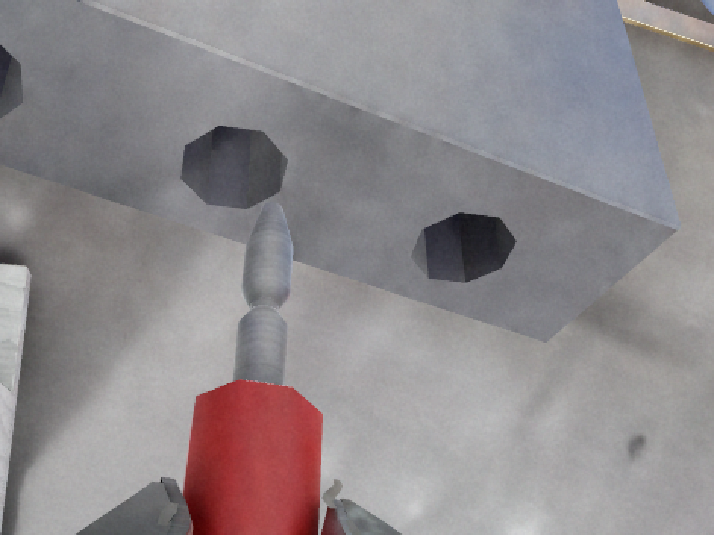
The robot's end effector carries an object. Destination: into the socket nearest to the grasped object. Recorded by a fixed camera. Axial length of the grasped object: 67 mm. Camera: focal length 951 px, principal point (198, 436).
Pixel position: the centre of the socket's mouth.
(233, 169)
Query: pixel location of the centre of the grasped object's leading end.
(272, 207)
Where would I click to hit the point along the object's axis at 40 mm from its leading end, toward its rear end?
(250, 477)
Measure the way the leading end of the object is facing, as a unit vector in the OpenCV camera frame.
[0.10, -0.85, 0.52]
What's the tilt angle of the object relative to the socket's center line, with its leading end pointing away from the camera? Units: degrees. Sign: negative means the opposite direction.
-1
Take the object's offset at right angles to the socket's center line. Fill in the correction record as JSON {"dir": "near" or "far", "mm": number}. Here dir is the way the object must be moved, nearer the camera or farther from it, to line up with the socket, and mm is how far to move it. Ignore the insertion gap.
{"dir": "far", "mm": 10}
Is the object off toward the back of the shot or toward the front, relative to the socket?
Toward the front
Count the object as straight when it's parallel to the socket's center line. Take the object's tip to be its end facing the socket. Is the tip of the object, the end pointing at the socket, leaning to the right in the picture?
Yes
